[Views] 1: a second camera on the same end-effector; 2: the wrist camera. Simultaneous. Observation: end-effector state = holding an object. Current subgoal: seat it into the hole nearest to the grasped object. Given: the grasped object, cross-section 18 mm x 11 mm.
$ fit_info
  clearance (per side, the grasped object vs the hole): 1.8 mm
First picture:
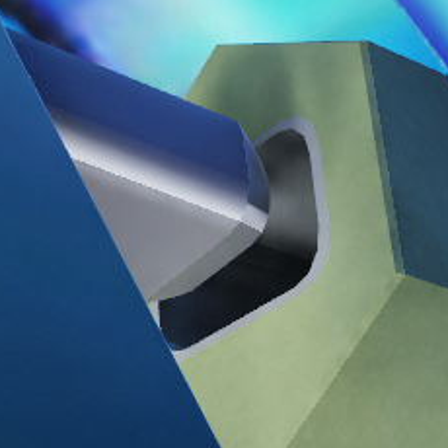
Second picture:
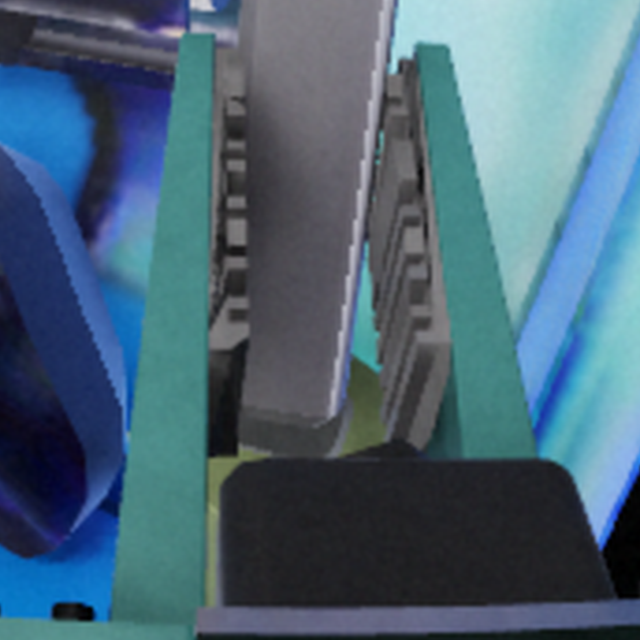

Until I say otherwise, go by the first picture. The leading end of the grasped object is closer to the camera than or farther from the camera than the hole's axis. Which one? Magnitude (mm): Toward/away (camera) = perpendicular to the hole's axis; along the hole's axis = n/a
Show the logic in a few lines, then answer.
The first picture: leading end at [216, 227], hole at [231, 241]
The second picture: leading end at [281, 403], hole at [269, 411]
Let g be the gap along the axis, d the offset away from the first picture's camera, and s the offset downward in the first picture
s ≈ -0.7 mm
In the first picture it looks 1.5 mm out along the axis: 0.81 g + 0.58 d = 1.5
In the second picture it looks 1.7 mm across the axis (right is positive): -0.69 d - 0.73 s = 1.7
Solving: g = 3.1 mm, d = -1.7 mm
Answer: closer, 1.7 mm
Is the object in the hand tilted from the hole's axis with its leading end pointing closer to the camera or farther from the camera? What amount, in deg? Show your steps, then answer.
If it were straight, the object would be seen about 55° from end-on
It's seen about 57° from end-on
Its tail end leans 57 - 55 = 2° farther from the camera, so its leading end points closer to the camera
Answer: closer, 2 deg
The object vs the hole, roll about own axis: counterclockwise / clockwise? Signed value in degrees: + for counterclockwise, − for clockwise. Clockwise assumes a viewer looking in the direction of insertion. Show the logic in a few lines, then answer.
Across its leading end, its midline runs from [212, 183] to [221, 274]
Matched to the hole, that would run from [215, 181] to [218, 276]
So it's rolled about 5° counterclockwise
Answer: 5
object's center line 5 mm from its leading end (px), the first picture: [169, 210]
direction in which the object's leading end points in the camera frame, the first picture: [0.82, 0.36, 0.45]
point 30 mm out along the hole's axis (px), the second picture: [282, 264]
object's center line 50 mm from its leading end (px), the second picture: [308, 120]
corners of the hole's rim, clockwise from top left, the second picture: [214, 360], [351, 394], [327, 466], [184, 428]
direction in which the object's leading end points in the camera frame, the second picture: [-0.08, 0.84, 0.54]
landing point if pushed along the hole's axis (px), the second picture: [280, 416]
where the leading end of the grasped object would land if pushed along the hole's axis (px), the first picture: [244, 236]
